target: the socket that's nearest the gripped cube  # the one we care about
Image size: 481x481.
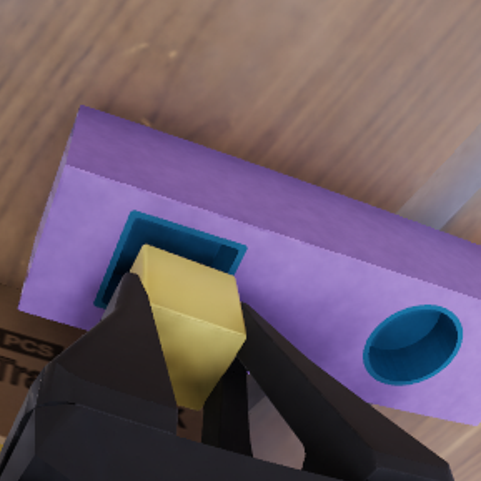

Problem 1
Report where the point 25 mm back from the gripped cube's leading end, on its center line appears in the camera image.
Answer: [173, 360]

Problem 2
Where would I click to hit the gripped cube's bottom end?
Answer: [169, 297]

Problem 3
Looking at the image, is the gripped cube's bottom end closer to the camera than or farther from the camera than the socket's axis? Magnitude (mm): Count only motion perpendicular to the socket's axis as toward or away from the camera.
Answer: farther, 4.0 mm

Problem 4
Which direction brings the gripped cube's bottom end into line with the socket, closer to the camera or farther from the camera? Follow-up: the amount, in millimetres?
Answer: closer, 4.0 mm

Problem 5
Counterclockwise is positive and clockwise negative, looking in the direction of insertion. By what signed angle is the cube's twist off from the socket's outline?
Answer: -3.6°

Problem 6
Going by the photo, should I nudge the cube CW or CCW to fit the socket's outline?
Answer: Nudge it 3.6° CCW.

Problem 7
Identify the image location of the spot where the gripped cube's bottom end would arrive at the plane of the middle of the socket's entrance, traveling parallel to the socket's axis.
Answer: [169, 289]

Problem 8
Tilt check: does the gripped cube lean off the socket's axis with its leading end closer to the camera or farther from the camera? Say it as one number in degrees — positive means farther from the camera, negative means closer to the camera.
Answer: 1.1

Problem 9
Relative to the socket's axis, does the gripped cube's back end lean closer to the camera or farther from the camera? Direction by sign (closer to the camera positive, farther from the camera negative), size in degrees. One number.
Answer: 1.1

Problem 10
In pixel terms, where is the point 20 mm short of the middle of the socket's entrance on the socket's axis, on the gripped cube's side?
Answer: [170, 325]

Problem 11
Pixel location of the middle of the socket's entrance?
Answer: [168, 276]

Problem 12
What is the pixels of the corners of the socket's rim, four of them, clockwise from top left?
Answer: [135, 216], [240, 249], [198, 330], [100, 302]

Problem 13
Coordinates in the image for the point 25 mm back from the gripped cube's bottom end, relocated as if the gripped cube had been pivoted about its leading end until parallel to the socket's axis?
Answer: [172, 361]

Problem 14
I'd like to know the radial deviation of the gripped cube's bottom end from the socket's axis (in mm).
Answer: 4.0 mm
